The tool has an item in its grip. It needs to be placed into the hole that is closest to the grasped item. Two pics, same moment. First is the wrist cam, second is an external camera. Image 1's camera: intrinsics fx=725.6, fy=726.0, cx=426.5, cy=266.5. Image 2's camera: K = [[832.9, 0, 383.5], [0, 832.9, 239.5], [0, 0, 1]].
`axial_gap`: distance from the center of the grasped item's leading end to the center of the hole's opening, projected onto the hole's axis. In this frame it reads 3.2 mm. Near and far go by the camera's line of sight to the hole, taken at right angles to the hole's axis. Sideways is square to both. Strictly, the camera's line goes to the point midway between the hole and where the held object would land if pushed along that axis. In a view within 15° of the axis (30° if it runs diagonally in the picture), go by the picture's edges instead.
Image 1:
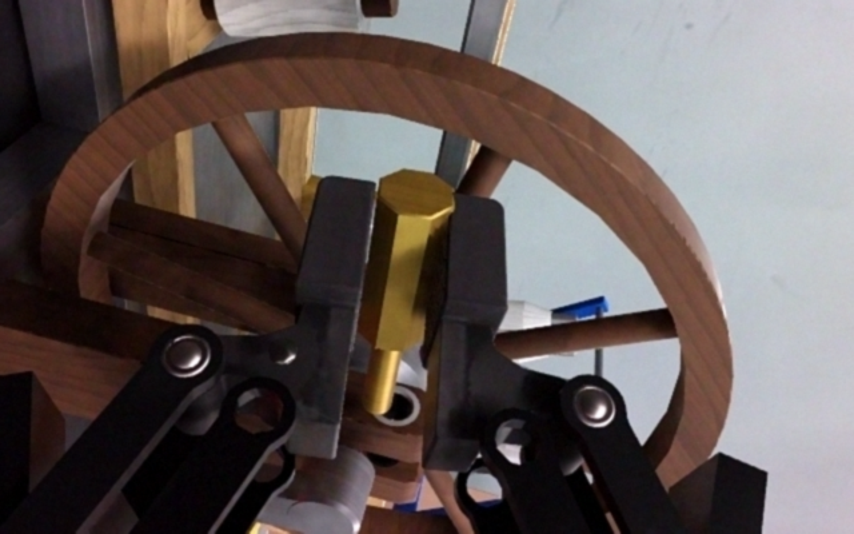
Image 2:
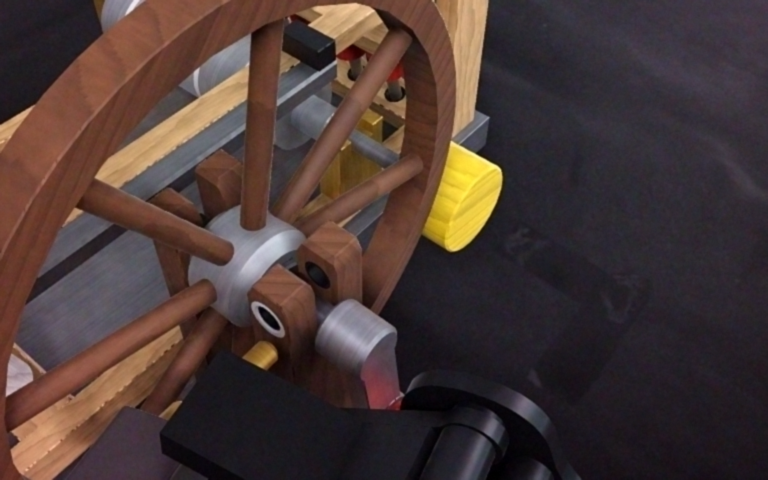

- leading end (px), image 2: (271, 347)
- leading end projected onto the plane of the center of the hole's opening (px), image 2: (282, 336)

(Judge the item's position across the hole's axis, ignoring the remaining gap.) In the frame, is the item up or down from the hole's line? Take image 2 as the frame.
It's down from the line in the frame.
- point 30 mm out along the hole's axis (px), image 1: (417, 281)
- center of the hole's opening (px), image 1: (394, 405)
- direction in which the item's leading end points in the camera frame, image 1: [-0.16, 0.73, 0.67]
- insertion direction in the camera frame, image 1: [-0.14, 0.75, 0.65]
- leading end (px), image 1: (376, 405)
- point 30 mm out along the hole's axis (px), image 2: (149, 429)
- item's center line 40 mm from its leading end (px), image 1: (410, 226)
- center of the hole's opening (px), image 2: (268, 319)
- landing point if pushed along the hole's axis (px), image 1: (374, 416)

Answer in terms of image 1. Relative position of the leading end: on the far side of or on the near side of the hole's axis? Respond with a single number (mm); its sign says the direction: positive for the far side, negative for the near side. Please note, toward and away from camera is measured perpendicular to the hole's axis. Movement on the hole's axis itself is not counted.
-3.2

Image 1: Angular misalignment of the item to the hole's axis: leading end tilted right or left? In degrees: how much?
left, 1.2°

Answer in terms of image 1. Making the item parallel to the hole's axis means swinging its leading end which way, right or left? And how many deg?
right, 1.2°
